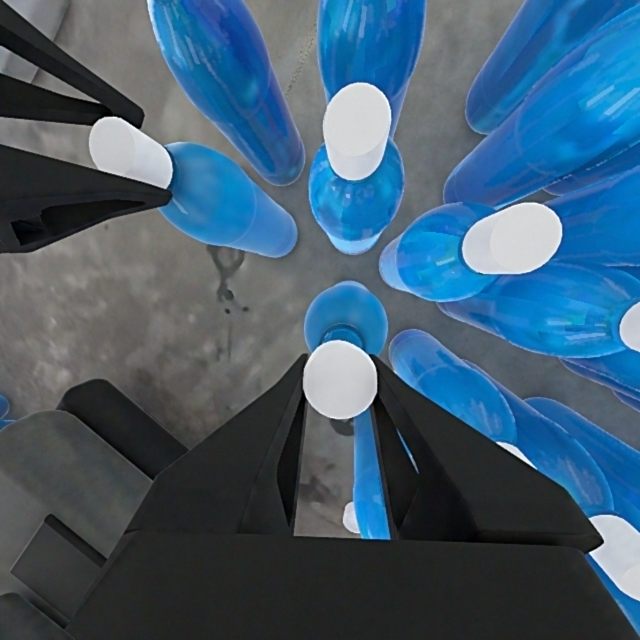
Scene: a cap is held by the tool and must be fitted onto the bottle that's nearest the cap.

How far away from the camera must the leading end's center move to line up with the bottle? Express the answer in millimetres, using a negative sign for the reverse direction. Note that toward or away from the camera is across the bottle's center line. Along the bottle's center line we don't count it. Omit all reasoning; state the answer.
0.1
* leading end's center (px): x=337, y=370
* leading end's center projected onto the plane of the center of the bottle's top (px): x=339, y=359
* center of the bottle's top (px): x=340, y=360
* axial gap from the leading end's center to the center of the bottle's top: 15.3 mm
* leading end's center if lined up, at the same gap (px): x=338, y=371

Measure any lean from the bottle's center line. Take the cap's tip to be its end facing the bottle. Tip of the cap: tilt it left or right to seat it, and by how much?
Right by 4°

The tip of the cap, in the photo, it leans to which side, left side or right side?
left
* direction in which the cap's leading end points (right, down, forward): [0.03, 0.04, 1.00]

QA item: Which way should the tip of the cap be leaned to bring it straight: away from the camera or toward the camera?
The tip should be leaned 14° toward the camera.

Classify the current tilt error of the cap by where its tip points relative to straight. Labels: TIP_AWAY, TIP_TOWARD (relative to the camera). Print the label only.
TIP_AWAY
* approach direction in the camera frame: [0.14, -0.19, 0.97]
